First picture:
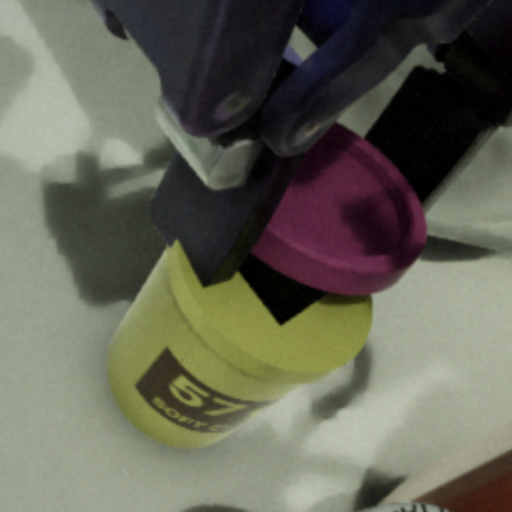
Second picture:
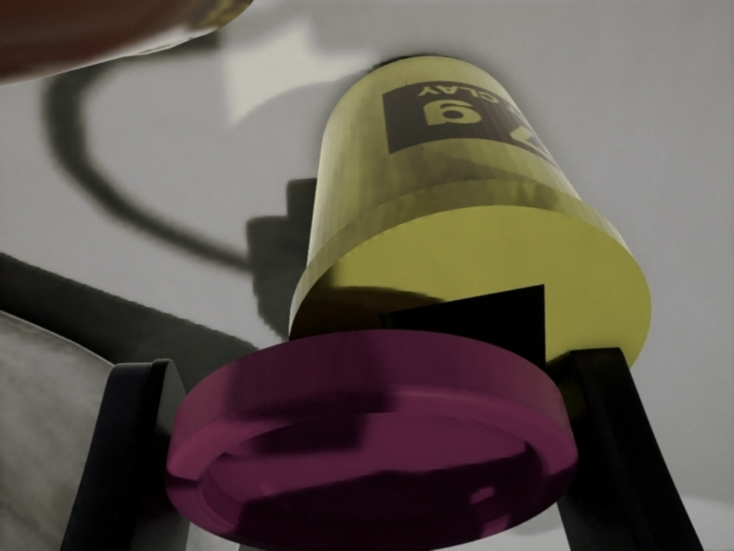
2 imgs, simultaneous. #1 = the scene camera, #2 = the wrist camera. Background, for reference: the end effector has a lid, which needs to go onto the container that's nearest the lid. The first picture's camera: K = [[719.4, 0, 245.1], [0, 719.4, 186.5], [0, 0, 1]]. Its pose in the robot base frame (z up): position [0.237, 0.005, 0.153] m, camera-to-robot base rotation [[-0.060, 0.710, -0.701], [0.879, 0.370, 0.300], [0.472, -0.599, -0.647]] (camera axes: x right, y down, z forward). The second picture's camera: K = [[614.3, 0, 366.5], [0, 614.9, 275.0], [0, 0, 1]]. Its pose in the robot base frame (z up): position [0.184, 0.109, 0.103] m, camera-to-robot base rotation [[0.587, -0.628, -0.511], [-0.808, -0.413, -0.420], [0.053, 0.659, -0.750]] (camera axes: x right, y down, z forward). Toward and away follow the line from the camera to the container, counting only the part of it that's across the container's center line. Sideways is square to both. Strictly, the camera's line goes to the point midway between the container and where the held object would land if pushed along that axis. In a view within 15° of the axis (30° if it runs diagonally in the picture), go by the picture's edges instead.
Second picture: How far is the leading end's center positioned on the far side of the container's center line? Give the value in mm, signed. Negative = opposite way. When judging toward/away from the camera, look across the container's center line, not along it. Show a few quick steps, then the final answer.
The second picture: leading end at (370, 441), container at (467, 353)
The first picture: leading end at (308, 201), container at (279, 267)
Let g be the gap along the axis, d the offset away from the second picture's camera, and s the offset to the right in the second picture
s ≈ -14.1 mm
In the second picture it looks 8.6 mm out along the axis: 0.76 g + 0.64 d + 0.07 s = 8.6
In the first picture it looks -5.4 mm across the axis (right is positive): -0.97 d - 0.25 s = -5.4
Solving: g = 4.9 mm, d = 9.2 mm
=> 9.2
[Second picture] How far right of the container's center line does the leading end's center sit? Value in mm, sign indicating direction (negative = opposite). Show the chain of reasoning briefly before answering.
Leading end at (370, 441), container at (467, 353)
Gap along the axis ≈ 5.0 mm
Pushed straight on, it lands at (368, 410)
Its miss has a component of 106.3 px left
Scale that way ≈ 7.52 px/mm
Offset = 106.3 / 7.52 = 14.1 mm
=> -14.1
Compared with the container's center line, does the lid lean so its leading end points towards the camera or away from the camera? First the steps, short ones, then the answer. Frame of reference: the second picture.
Leading end at (370, 441)
10 mm back along its center line: (374, 518)
If it were straight, that would be at (375, 513)
The difference has a component of 5.6 px away from the camera
At about 4.12 px/mm, that's 5.6 / 4.12 = 1.4 mm
Its tail end leans asin(1.4 / 10) = 8° that way, so its leading end points towards the camera
=> Towards
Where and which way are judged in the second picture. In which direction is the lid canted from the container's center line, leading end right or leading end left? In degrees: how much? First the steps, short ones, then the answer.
Leading end at (370, 441)
10 mm back along its center line: (374, 518)
If it were straight, that would be at (375, 513)
The difference has a component of 2.1 px left
At about 8.22 px/mm, that's 2.1 / 8.22 = 0.3 mm
Its tail end leans asin(0.3 / 10) = 2° that way, so its leading end points right
=> 2° right
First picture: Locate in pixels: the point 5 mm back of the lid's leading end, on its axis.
(319, 185)
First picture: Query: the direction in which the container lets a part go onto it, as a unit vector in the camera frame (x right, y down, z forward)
[-0.47, 0.60, 0.65]
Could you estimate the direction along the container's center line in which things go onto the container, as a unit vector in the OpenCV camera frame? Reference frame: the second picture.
[-0.05, -0.66, 0.75]
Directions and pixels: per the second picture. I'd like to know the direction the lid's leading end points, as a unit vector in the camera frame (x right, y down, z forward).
[-0.05, -0.76, 0.65]
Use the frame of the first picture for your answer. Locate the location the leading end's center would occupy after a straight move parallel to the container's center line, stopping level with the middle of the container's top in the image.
(296, 214)
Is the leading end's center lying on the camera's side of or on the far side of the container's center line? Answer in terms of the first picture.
Far side
